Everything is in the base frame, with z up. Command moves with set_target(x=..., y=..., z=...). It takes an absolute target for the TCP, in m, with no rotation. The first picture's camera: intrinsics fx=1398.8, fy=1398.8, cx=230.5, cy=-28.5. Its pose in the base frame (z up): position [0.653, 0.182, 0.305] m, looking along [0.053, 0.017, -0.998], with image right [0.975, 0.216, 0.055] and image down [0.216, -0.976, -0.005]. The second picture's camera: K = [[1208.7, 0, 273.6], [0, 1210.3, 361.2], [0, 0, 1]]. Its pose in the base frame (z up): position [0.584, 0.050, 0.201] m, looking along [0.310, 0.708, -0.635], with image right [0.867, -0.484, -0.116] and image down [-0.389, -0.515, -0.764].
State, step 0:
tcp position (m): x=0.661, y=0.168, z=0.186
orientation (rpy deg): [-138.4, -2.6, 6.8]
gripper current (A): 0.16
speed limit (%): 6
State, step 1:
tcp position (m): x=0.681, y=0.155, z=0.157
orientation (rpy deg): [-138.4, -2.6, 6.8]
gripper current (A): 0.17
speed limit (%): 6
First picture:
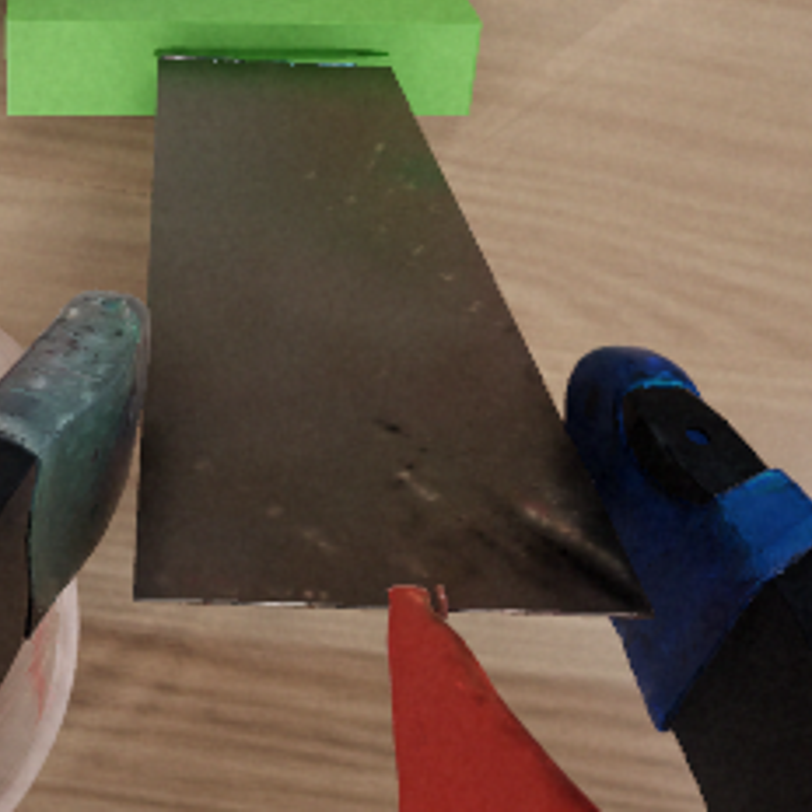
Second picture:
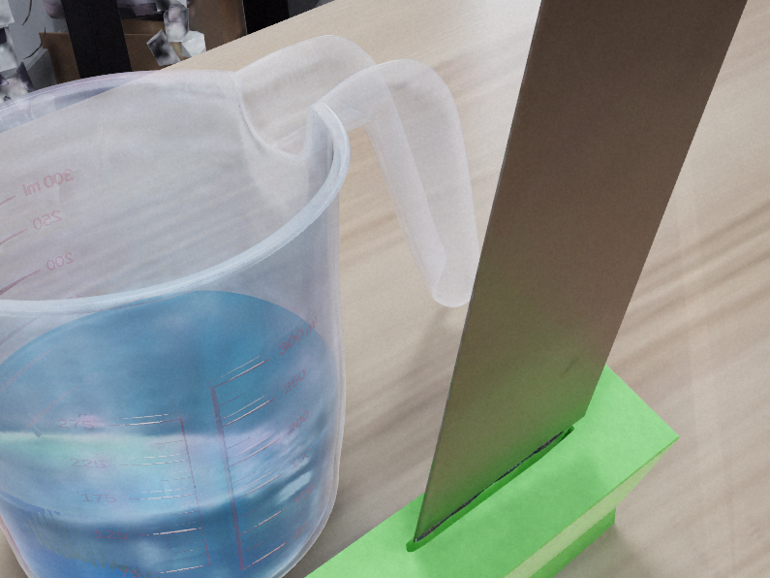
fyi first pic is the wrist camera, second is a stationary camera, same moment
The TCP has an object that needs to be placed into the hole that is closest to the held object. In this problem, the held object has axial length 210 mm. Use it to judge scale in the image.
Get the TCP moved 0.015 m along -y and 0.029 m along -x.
set_target(x=0.652, y=0.140, z=0.157)

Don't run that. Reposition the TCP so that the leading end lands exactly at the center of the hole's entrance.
set_target(x=0.680, y=0.156, z=0.154)

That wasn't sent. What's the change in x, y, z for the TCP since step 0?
x=0.020, y=-0.013, z=-0.029

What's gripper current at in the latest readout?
0.17 A
